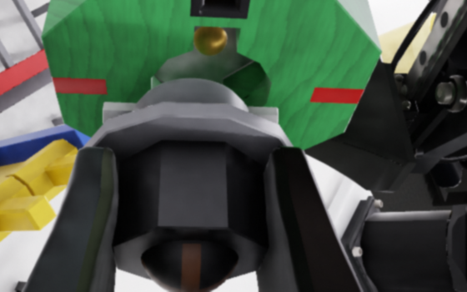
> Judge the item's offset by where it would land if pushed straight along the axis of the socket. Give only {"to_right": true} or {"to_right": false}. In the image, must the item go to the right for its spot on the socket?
{"to_right": true}
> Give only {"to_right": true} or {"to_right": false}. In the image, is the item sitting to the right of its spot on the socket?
{"to_right": false}
